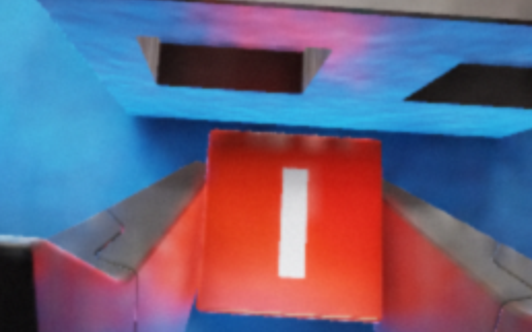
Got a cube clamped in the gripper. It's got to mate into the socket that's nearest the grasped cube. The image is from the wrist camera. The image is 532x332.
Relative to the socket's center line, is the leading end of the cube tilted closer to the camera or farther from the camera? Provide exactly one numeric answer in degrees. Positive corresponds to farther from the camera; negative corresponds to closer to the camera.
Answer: 2
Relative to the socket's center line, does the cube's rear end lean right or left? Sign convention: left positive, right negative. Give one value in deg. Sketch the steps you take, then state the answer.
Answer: Leading end at (287, 148)
20 mm back along its center line: (283, 252)
If it were straight, that would be at (283, 252)
The difference has a component of 0.8 px left
At about 5.26 px/mm, that's 0.8 / 5.26 = 0.2 mm
Its rear end leans asin(0.2 / 20) = 1° that way, so its leading end points right
Answer: 1
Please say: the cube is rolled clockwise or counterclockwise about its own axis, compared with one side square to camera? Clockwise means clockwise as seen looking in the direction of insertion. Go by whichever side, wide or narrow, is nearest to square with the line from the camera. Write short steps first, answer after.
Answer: Across its leading end, its midline runs from (212, 143) to (362, 153)
Square to the camera, that would run from (213, 145) to (363, 152)
So it's rolled about 5° clockwise
Answer: clockwise
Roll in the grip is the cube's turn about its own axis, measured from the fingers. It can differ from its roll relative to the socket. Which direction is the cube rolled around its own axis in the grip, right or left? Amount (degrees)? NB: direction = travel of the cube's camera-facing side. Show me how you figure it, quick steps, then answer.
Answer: Across its leading end, its midline runs from (212, 143) to (362, 153)
Square in the fingers, that would run from (212, 143) to (362, 153)
So it's rolled about 0°
Answer: 0 degrees
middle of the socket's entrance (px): (232, 69)
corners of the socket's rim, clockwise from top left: (135, 35), (334, 48), (301, 94), (156, 85)
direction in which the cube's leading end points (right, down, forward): [0.06, -0.97, 0.23]
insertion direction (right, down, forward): [0.05, -0.98, 0.19]
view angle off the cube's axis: 80 degrees
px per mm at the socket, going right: 4.9
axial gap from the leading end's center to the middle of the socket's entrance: 15.5 mm
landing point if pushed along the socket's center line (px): (290, 73)
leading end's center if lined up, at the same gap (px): (227, 145)
